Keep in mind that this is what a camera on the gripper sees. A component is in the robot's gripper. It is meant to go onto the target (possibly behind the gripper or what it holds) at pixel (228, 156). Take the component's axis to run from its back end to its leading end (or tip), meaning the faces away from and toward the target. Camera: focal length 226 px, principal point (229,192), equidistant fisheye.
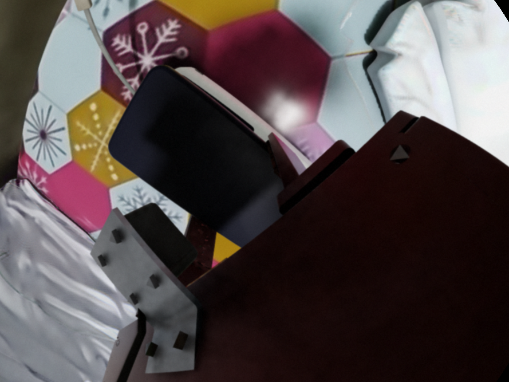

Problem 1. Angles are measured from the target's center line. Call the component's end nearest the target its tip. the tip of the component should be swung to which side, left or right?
right

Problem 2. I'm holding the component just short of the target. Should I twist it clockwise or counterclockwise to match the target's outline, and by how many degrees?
Counterclockwise, 2.2 degrees.

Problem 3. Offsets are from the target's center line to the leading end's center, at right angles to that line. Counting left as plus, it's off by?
1.2 mm

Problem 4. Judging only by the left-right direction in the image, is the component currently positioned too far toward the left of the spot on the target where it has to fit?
Yes

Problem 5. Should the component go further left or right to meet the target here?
right

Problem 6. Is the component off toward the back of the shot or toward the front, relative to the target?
Toward the back

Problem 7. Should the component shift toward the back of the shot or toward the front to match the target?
Toward the front
